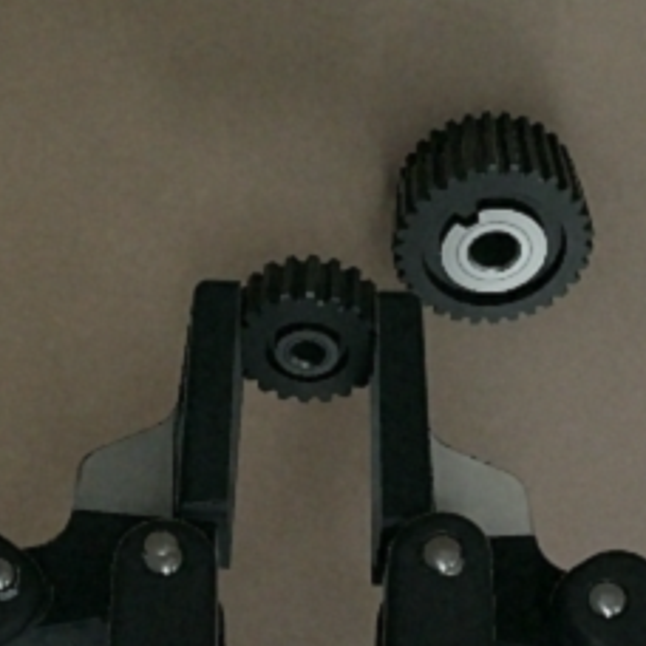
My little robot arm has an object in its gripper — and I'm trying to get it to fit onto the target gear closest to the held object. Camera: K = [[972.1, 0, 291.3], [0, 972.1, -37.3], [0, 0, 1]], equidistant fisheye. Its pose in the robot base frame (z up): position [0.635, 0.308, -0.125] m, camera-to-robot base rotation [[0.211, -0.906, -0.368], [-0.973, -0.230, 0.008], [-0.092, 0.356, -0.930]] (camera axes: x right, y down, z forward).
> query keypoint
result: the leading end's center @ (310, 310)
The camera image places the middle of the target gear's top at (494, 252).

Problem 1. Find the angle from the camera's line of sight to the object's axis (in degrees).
41°
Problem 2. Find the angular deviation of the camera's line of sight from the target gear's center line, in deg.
38°
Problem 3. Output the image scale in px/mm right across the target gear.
6.2
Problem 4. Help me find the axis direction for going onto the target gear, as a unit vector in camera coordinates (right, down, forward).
[0.09, -0.36, 0.93]
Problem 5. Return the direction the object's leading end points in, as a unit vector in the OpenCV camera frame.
[0.07, -0.35, 0.93]
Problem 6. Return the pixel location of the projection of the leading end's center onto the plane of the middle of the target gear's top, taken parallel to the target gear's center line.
(315, 263)
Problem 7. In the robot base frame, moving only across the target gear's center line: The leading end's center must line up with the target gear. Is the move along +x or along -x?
+x
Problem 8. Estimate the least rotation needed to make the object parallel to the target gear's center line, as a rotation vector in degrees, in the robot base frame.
[-1, -1, 0]
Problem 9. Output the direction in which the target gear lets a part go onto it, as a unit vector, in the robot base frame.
[0.00, 0.00, -1.00]
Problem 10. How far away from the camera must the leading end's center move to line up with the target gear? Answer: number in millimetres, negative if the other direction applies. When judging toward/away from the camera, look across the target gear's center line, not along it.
-1.5
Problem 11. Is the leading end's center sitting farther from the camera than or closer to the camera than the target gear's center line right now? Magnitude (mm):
farther, 1.5 mm
